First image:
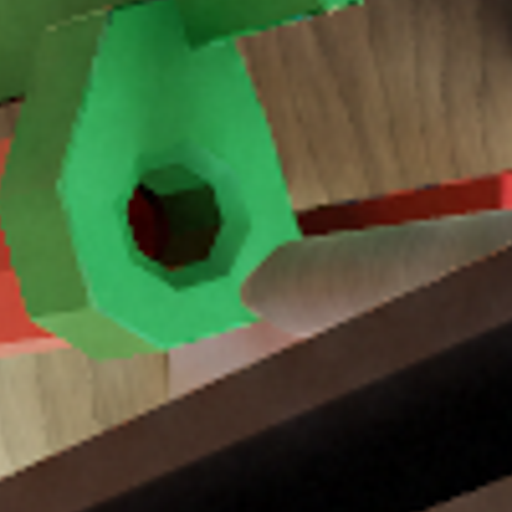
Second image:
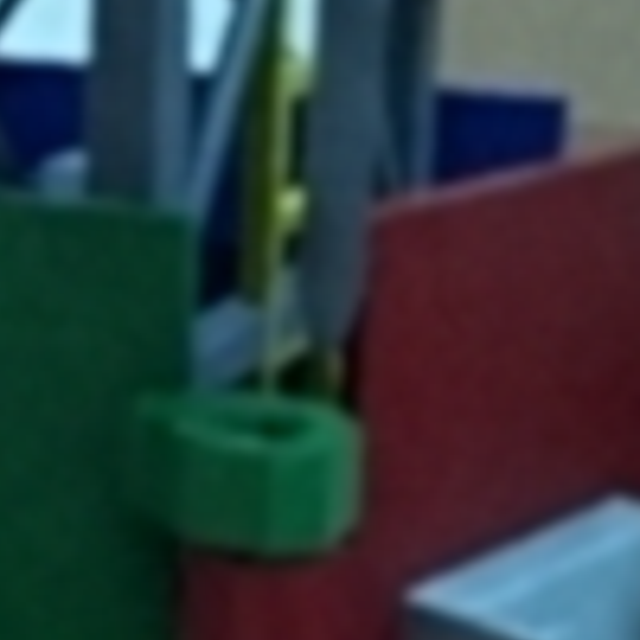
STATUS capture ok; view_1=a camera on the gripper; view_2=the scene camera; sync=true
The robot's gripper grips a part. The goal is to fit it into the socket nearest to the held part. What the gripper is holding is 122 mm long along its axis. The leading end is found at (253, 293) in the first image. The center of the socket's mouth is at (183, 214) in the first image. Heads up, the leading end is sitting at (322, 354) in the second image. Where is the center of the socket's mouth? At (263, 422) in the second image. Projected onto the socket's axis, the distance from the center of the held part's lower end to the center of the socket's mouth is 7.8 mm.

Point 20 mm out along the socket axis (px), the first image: (335, 182)
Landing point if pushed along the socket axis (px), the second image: (318, 435)
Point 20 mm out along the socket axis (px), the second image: (273, 215)
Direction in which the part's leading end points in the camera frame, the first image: [-0.56, 0.03, 0.83]

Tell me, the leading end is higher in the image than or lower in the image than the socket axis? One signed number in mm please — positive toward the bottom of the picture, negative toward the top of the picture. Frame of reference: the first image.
5.8

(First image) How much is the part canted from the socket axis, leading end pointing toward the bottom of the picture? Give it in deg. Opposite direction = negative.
-1

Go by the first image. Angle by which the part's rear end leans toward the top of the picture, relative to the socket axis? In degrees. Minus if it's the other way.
-1
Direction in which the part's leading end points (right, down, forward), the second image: [-0.01, 0.96, 0.27]
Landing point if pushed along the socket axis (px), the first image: (196, 303)
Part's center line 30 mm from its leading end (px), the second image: (349, 24)

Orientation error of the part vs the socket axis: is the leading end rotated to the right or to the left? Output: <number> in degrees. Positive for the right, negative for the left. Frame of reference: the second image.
-1
